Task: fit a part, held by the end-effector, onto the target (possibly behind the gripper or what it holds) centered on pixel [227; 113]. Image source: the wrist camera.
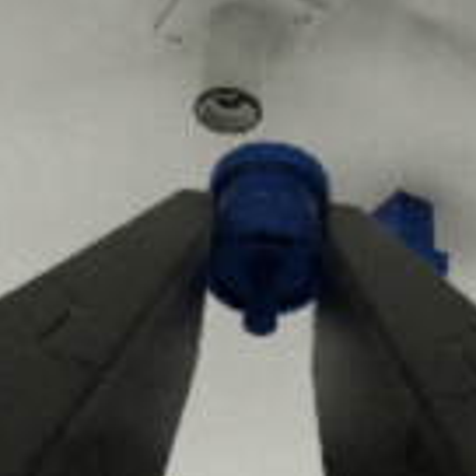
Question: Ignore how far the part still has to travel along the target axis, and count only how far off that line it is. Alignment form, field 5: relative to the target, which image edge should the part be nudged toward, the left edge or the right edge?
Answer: Left edge
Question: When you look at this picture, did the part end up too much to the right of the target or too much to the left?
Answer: right
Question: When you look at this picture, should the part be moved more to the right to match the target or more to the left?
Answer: left
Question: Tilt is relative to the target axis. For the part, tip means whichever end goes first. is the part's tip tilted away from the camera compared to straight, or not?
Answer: yes
